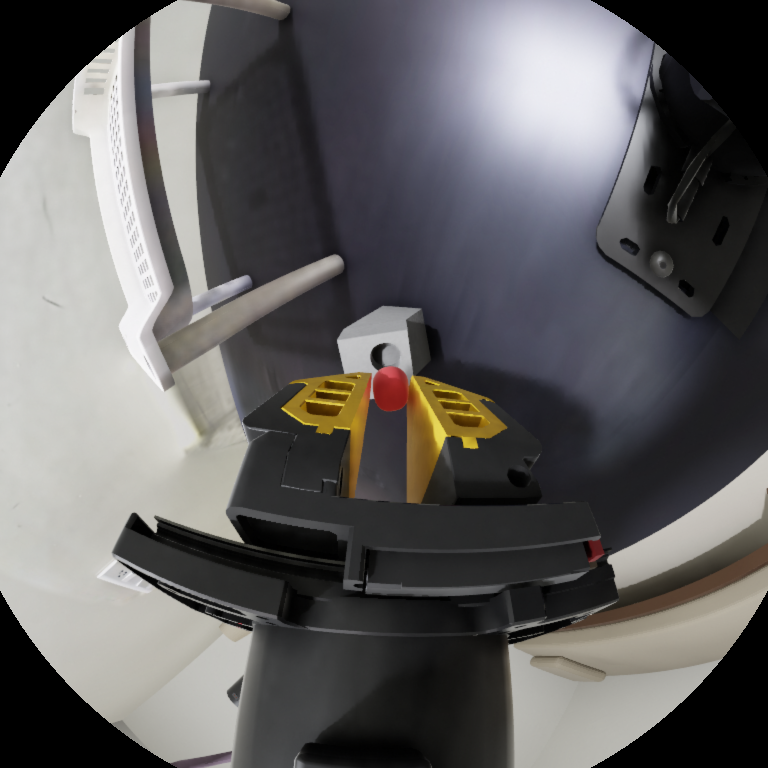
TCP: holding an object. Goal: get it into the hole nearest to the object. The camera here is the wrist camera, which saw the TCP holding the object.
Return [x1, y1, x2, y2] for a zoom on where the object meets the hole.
[340, 320, 450, 430]
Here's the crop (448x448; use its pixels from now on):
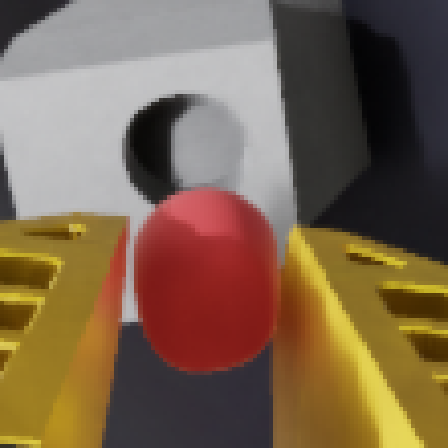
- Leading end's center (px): (206, 254)

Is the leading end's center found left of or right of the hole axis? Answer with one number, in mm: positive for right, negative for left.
3.0
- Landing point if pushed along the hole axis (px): (208, 151)
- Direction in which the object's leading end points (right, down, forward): [0.01, -0.39, 0.92]
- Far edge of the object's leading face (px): (202, 320)
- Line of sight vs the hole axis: 20 deg
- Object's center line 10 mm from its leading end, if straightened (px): (205, 294)
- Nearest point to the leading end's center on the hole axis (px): (178, 257)
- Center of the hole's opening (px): (186, 153)
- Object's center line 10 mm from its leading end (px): (206, 291)
